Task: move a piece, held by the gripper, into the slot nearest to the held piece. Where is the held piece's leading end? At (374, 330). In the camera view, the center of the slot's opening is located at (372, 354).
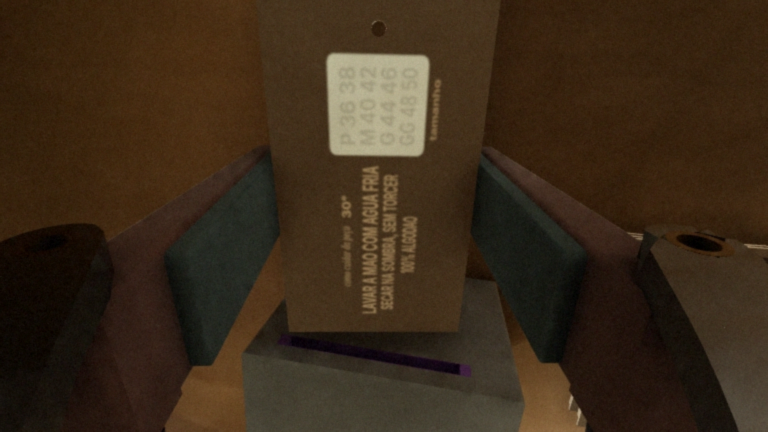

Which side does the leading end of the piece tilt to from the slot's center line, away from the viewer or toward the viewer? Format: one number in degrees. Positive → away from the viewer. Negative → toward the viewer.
4
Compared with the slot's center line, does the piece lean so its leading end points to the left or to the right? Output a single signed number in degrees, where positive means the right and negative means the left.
3
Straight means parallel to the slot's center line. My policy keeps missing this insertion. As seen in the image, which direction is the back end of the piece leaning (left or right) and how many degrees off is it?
Left, 3 degrees
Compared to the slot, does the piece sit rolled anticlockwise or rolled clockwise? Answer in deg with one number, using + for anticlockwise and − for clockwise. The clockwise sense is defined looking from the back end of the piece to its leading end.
11
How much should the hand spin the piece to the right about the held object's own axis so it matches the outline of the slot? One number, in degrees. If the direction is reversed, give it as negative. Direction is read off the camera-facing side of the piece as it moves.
-11
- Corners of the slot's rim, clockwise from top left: (291, 335), (460, 364), (460, 375), (285, 344)
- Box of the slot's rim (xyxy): [285, 335, 460, 375]
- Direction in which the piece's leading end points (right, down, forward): [-0.02, 0.91, 0.41]
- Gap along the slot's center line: 9 mm
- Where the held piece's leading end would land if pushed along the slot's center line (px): (372, 354)
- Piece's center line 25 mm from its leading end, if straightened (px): (380, 254)
